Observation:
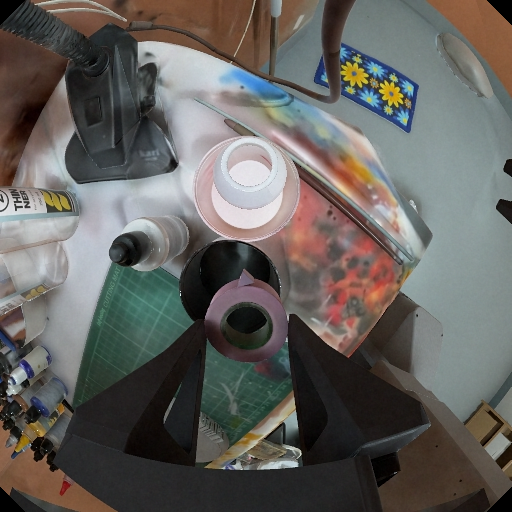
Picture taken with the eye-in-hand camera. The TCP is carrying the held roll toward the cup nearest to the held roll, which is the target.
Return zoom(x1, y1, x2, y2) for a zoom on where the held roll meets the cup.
zoom(130, 220, 340, 430)
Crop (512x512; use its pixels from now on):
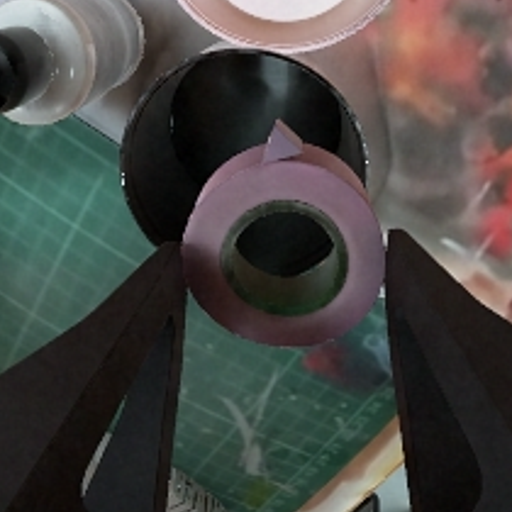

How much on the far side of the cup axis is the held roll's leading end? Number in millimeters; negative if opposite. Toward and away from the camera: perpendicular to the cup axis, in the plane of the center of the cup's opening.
6

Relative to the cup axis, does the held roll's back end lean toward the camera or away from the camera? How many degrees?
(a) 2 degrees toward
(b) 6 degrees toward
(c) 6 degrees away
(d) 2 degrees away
b

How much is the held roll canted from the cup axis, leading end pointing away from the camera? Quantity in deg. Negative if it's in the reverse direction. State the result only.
6
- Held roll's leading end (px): (283, 230)
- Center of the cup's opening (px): (242, 175)
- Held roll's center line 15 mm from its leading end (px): (283, 253)
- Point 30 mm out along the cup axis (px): (230, 223)
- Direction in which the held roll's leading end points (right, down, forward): [-0.03, -0.09, 1.00]
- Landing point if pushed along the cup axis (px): (284, 203)
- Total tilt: 6 degrees
